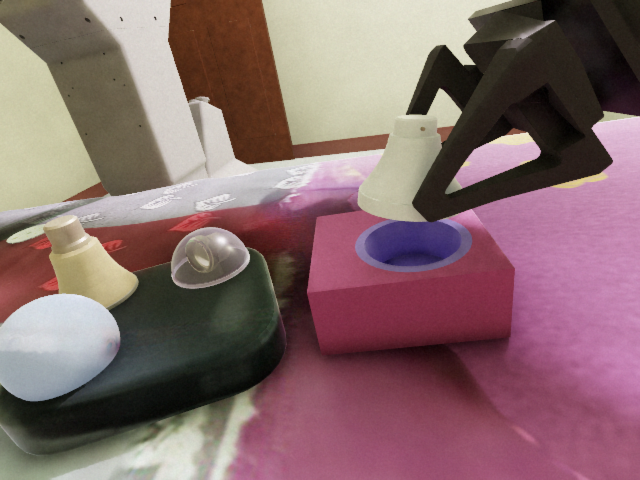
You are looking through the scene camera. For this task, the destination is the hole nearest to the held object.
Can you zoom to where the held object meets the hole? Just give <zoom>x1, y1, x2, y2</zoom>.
<zoom>280, 100, 530, 350</zoom>
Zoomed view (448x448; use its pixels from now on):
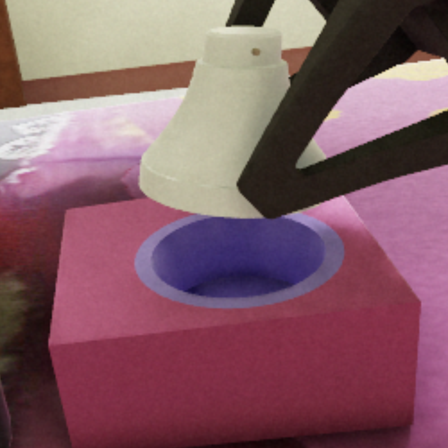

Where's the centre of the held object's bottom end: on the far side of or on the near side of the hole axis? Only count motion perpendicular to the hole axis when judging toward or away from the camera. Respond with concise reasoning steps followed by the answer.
Leading end at (231, 184), hole at (235, 251)
Gap along the axis ≈ 31.0 mm
Pushed straight in, it lands at (238, 268)
Its miss has a component of 16.5 px to the near side
Scale that way ≈ 1.44 px/mm
Offset = 16.5 / 1.44 = 11.5 mm
Final answer: Near side

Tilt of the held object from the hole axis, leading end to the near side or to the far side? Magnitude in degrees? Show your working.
Leading end at (231, 184)
30 mm back along its center line: (239, 90)
If it were straight, that would be at (224, 93)
The difference has a component of 2.7 px to the far side
At about 0.97 px/mm, that's 2.7 / 0.97 = 2.8 mm
Its top leans asin(2.8 / 30) = 5° that way, so its leading end points to the near side
Final answer: Near side, 5 deg

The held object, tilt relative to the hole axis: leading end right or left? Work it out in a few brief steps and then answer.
Leading end at (231, 184)
30 mm back along its center line: (239, 90)
If it were straight, that would be at (224, 93)
The difference has a component of 14.6 px right
At about 3.42 px/mm, that's 14.6 / 3.42 = 4.3 mm
Its top leans asin(4.3 / 30) = 8° that way, so its leading end points left
Final answer: Left
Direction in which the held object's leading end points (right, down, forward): [0.02, 0.91, 0.41]
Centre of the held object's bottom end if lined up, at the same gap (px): (229, 171)
